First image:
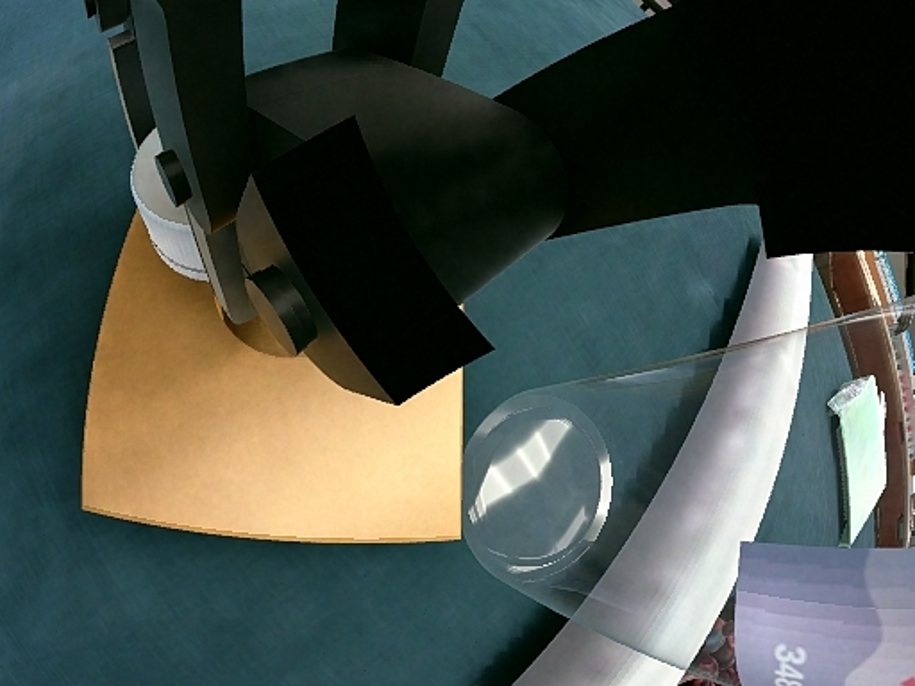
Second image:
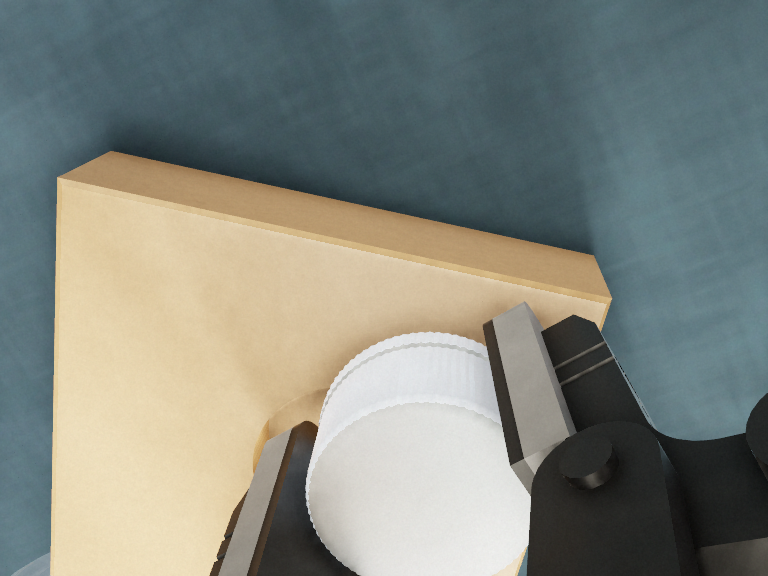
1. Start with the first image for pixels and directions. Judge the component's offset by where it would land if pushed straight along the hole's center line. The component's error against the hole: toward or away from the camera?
Away
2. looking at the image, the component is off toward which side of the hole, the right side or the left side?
the left side
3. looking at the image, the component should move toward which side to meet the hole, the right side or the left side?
the right side
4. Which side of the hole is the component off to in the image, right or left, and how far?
Left, 13 mm
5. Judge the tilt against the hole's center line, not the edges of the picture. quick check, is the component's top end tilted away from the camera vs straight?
yes
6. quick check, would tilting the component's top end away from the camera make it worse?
yes
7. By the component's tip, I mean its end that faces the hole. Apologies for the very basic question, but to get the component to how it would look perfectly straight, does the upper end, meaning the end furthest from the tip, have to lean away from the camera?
No
